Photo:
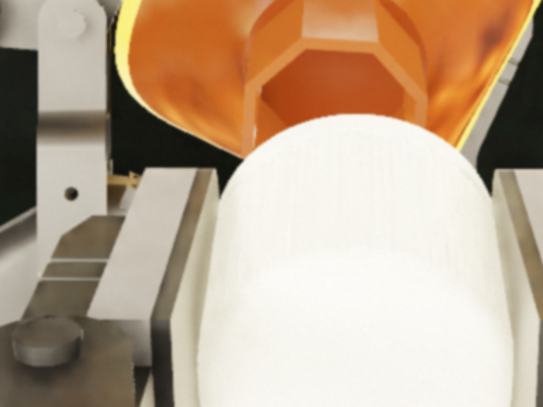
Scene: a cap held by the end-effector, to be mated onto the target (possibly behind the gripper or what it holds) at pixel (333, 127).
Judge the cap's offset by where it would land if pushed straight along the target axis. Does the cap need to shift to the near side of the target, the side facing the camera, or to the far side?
near

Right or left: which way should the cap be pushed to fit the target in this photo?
It should be pushed to the left.

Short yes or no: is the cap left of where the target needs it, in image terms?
No

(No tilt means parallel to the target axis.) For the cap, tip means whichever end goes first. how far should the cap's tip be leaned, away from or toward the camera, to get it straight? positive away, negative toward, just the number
+9°

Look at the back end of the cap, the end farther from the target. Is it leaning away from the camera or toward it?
Away
